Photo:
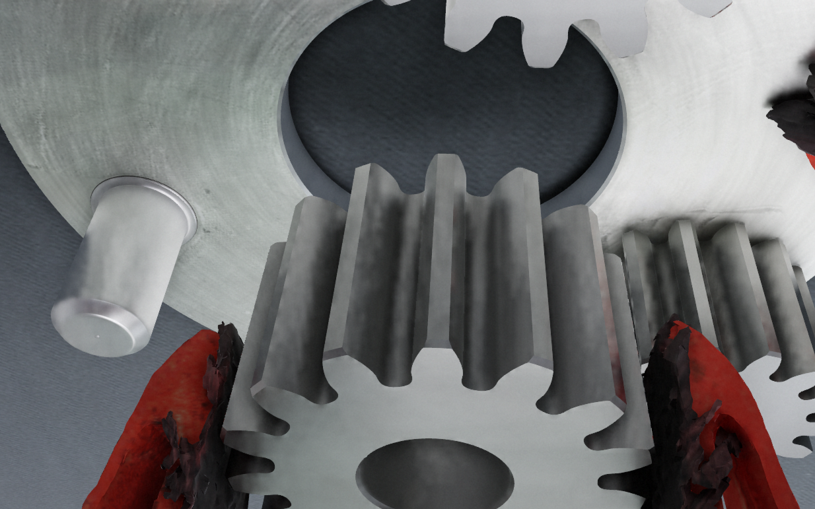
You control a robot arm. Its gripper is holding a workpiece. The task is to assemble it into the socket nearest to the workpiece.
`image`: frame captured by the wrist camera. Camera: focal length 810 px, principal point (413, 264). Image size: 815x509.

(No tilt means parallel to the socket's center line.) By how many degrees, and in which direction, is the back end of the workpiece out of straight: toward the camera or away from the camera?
5°, toward the camera
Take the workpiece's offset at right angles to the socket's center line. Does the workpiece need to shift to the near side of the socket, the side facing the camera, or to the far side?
far
